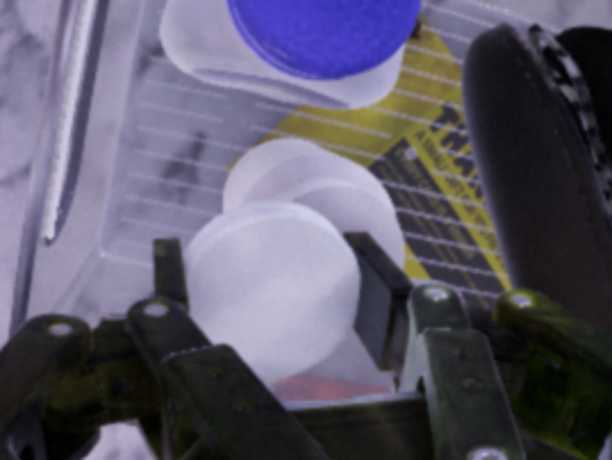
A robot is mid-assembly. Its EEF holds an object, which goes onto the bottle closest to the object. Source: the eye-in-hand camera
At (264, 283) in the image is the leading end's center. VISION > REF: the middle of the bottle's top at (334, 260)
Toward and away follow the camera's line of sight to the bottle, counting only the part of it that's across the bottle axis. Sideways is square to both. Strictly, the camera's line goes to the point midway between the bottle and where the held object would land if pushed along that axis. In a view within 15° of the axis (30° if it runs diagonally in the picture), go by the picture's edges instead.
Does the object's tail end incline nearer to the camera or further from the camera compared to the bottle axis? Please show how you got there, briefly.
If it were straight, the object would be seen about 19° from end-on
It's seen about 29° from end-on
Its tail end leans 29 - 19 = 10° further from the camera, so its leading end points nearer to the camera
Final answer: Further
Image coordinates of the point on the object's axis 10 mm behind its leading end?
(272, 301)
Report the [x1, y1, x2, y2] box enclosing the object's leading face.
[176, 199, 349, 358]
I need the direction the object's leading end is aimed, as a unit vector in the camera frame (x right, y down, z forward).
[-0.02, -0.36, 0.93]
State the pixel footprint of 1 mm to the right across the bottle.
3.7
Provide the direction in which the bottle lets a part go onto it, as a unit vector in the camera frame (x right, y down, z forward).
[0.06, -0.21, 0.98]
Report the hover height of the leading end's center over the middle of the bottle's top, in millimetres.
5.1
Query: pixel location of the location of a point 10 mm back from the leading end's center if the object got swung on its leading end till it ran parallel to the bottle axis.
(269, 295)
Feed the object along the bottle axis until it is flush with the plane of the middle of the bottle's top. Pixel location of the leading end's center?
(262, 278)
